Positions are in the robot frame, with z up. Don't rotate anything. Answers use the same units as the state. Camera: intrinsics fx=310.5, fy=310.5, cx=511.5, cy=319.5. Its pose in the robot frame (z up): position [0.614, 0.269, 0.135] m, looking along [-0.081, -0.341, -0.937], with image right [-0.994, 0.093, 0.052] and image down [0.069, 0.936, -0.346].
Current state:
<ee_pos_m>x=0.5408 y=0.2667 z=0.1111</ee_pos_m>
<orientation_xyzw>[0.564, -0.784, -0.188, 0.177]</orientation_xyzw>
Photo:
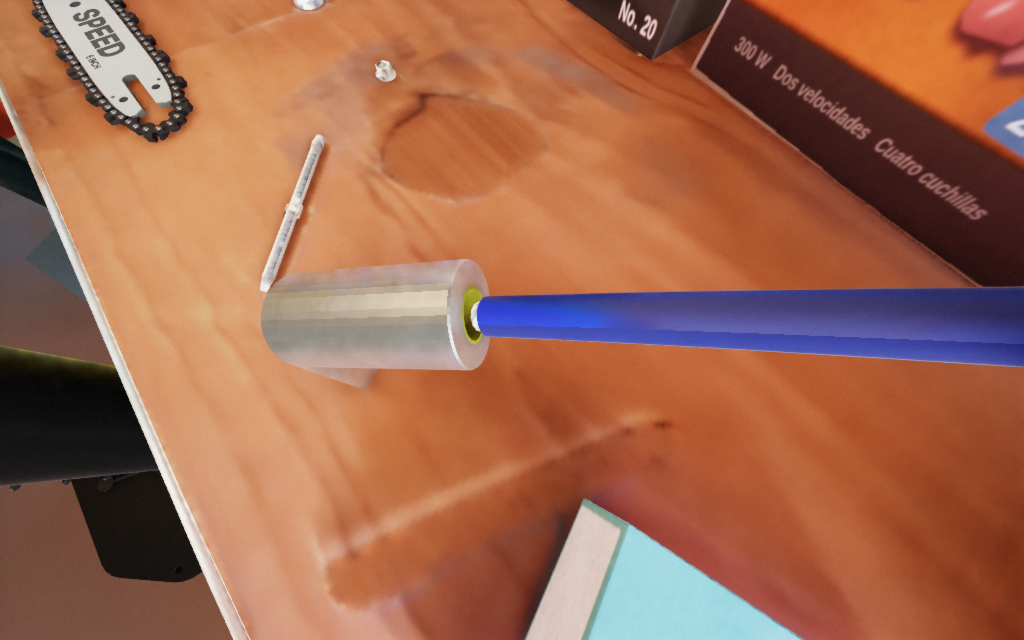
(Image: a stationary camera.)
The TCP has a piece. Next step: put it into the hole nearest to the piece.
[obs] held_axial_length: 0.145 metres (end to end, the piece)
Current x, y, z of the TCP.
x=0.5408 y=0.2667 z=0.1111

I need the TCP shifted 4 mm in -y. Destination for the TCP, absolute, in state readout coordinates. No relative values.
x=0.5408 y=0.2627 z=0.1111

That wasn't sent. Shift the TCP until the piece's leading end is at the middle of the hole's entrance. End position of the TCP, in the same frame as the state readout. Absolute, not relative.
x=0.5421 y=0.2640 z=0.1054
